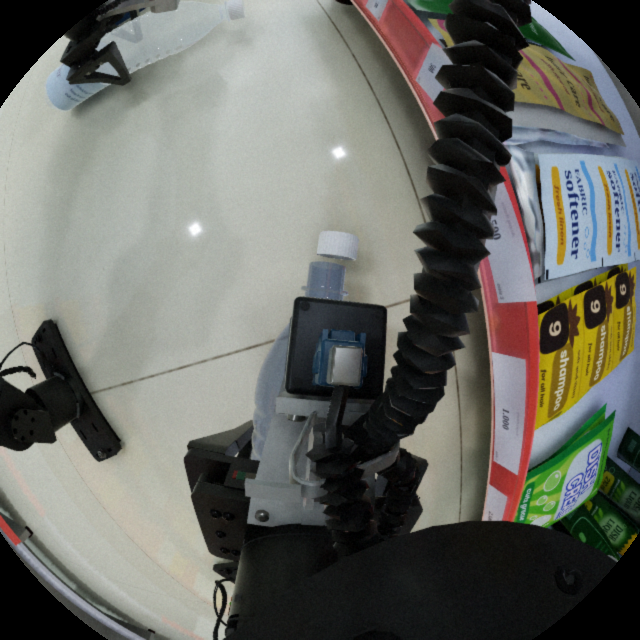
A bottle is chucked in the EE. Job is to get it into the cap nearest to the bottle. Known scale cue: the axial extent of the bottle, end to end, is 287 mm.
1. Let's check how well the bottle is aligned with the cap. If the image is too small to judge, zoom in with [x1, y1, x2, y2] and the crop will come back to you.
[290, 210, 390, 310]
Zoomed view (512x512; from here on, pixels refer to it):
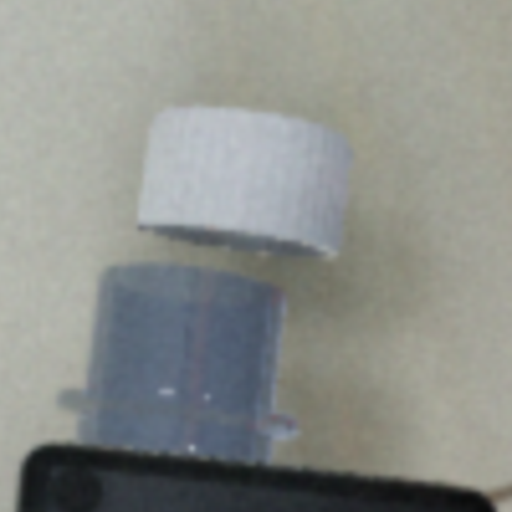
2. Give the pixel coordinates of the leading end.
(192, 286)
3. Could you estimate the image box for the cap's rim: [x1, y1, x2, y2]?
[145, 225, 329, 256]
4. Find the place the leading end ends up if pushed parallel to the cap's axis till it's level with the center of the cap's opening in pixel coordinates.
(201, 222)
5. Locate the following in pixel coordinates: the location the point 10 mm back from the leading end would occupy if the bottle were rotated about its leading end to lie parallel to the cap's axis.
(181, 360)
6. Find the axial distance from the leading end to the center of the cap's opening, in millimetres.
8.7
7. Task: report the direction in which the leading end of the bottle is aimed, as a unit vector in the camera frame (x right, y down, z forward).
[0.12, -0.99, 0.00]
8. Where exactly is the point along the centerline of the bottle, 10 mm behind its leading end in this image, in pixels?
(183, 359)
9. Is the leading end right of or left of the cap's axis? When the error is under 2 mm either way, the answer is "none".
Left
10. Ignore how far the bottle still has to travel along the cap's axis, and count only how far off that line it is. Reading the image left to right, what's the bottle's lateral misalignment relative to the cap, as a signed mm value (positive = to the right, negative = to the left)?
-5.4 mm
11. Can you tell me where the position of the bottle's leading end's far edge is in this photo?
(191, 304)
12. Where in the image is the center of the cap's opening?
(237, 240)
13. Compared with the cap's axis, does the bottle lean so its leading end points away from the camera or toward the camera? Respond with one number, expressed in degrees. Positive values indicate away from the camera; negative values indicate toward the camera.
8.6
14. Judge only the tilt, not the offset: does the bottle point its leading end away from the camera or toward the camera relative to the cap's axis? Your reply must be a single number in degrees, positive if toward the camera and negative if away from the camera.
-8.6
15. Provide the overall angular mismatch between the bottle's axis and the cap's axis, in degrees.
8.7
